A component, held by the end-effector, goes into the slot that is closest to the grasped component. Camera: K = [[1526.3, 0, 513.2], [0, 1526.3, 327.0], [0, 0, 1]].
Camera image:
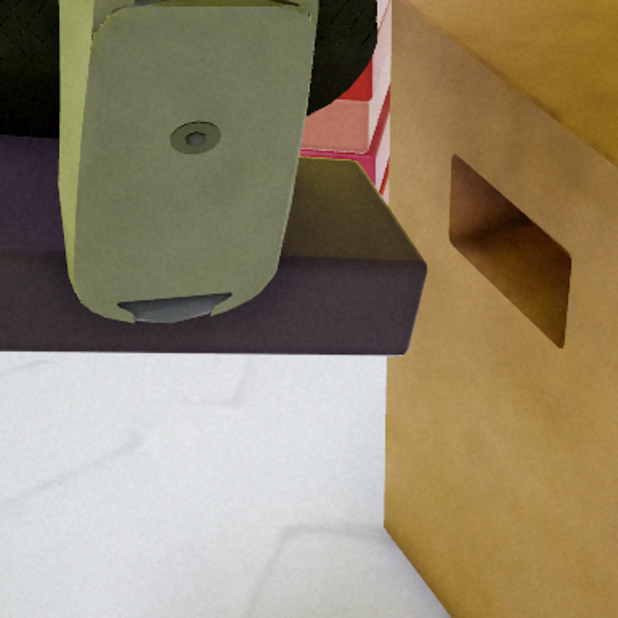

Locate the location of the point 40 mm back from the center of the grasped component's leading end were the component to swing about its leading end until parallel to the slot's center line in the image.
x=62, y=330
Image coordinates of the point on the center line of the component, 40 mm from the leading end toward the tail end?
x=50, y=240
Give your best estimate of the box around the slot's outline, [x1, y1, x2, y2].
[448, 150, 572, 352]
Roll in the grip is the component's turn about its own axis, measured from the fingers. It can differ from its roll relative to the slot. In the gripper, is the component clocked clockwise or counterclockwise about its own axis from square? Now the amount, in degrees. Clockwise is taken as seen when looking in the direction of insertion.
counterclockwise, 2°
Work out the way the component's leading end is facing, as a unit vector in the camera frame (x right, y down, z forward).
[0.90, 0.02, 0.43]
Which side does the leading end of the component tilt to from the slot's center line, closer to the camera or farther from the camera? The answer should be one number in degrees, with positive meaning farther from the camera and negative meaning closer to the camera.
-1
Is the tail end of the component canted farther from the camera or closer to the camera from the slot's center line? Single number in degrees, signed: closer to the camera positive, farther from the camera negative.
-1
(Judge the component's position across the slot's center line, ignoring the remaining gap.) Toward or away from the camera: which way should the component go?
Away from the camera
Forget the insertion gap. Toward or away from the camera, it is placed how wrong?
Too much toward the camera
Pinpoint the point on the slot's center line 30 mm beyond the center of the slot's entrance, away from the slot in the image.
x=293, y=299
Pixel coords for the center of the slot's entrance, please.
x=505, y=248
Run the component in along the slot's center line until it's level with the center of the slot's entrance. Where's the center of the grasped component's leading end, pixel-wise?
x=510, y=224
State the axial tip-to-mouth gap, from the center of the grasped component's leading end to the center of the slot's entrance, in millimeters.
18 mm
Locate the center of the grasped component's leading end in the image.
x=384, y=254
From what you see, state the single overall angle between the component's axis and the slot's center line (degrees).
15°
